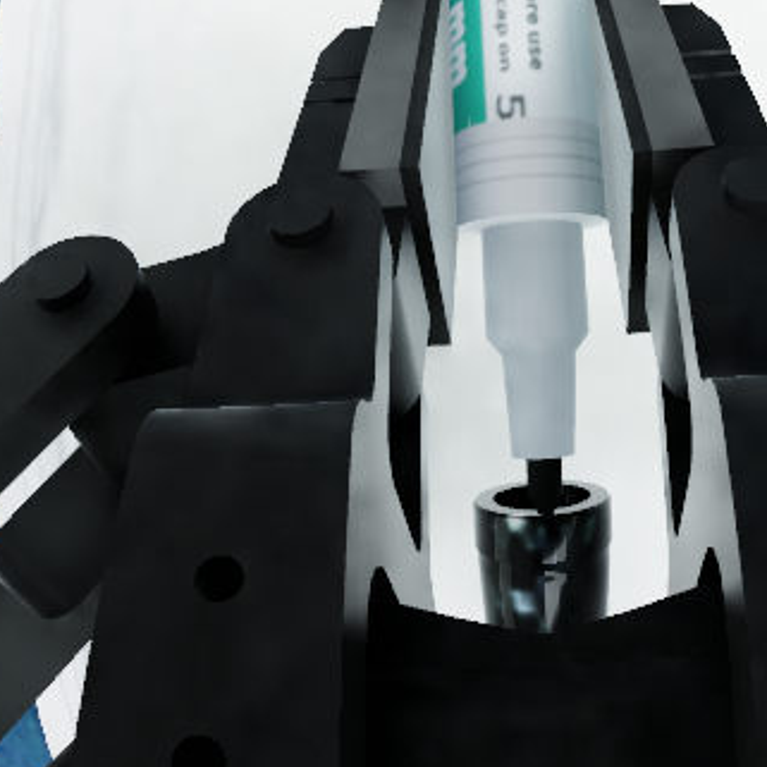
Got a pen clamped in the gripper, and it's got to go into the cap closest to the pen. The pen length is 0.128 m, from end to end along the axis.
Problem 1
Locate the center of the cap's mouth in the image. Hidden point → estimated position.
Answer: (541, 496)
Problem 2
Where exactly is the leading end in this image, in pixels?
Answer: (546, 514)
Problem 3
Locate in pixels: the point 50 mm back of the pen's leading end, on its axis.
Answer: (521, 66)
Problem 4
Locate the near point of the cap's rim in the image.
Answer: (542, 510)
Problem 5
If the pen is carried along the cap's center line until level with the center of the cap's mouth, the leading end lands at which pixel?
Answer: (546, 520)
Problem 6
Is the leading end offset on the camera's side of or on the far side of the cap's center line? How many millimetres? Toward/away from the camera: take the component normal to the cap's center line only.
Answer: Camera's side, 10 mm
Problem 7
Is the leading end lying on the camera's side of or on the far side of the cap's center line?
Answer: Camera's side
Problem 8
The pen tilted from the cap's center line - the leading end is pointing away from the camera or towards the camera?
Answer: Towards
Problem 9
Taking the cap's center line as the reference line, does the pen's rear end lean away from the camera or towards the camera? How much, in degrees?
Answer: Away, 6.5°
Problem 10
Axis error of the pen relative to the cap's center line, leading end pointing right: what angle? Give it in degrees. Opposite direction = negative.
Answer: 0.2
